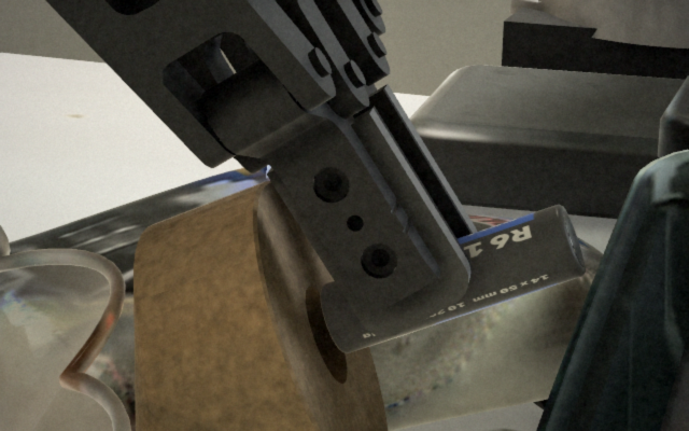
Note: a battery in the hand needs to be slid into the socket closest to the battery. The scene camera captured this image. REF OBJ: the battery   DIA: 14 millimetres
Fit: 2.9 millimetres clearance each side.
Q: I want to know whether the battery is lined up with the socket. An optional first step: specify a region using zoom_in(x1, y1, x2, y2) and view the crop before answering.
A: zoom_in(180, 11, 600, 431)
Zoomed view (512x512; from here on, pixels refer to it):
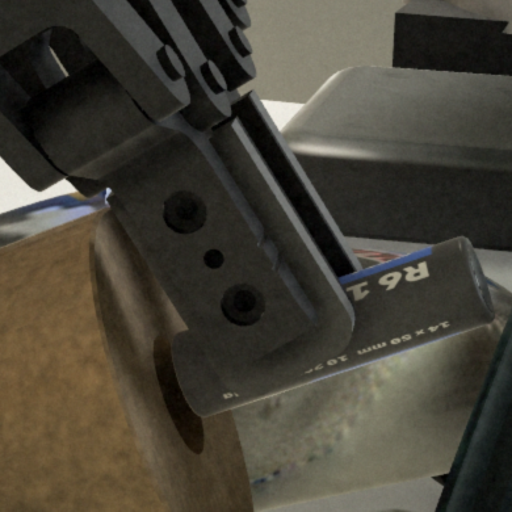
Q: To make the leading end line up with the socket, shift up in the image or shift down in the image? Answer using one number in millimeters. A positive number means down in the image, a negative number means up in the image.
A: 2
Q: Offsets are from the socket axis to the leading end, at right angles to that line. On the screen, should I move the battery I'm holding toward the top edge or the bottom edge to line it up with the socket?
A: bottom
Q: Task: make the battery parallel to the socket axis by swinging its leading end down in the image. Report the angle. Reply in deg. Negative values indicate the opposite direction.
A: 1
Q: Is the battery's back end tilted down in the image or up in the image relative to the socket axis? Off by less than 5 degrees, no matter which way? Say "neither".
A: neither
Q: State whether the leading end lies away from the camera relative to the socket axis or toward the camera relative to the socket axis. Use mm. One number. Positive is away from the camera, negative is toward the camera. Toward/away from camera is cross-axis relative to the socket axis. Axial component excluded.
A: -3
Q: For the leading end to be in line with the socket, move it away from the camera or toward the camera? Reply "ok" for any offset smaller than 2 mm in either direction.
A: away
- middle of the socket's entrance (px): (179, 394)
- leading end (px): (182, 378)
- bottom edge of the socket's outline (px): (200, 454)
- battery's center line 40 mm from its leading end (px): (422, 297)
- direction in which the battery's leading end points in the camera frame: [-0.92, 0.32, 0.23]
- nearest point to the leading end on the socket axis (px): (190, 390)
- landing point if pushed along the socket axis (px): (170, 382)
